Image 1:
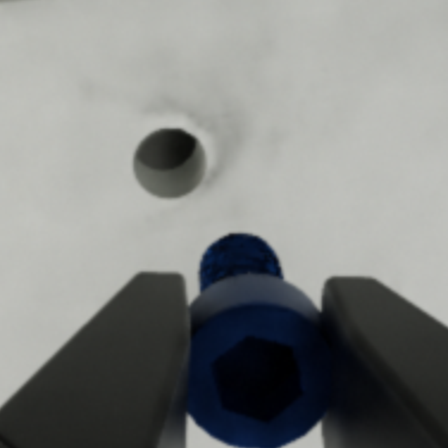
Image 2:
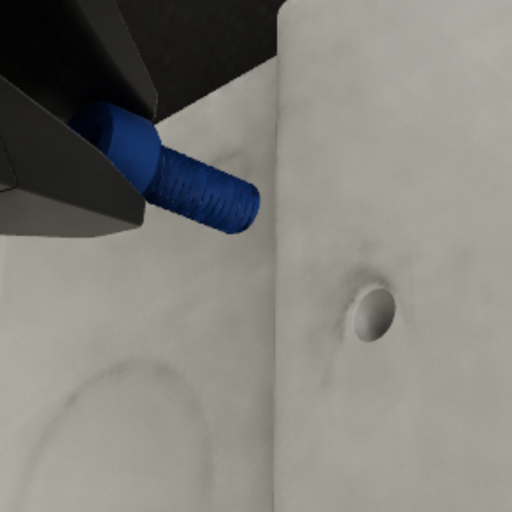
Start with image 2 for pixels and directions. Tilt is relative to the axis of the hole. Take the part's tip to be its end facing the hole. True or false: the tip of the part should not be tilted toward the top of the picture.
True
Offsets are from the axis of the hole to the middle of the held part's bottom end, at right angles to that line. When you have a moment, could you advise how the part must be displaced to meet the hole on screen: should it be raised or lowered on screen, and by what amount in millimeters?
Lowered, 5.6 mm
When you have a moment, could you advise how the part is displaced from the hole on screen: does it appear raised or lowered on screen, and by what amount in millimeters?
Raised, 5.6 mm
